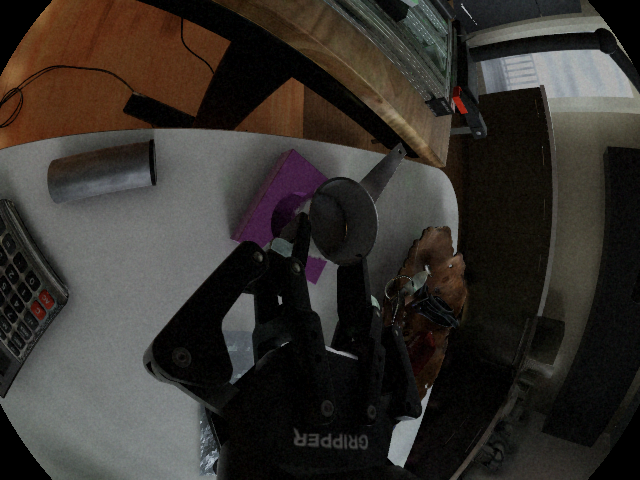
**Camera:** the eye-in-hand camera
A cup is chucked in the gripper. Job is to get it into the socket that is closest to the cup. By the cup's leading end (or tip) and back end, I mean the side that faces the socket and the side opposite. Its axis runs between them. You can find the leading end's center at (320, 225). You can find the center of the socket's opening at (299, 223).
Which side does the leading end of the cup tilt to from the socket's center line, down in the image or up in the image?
down
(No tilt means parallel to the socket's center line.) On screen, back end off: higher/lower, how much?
Higher, 8.8°
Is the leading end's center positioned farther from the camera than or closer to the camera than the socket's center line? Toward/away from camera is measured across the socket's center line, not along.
closer
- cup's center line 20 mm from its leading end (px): (337, 222)
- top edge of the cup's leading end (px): (320, 192)
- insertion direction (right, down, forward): [-0.57, -0.11, 0.81]
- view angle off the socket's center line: 30.3 degrees
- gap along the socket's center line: 37 mm
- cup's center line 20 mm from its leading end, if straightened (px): (337, 227)
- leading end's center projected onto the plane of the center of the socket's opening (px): (294, 222)
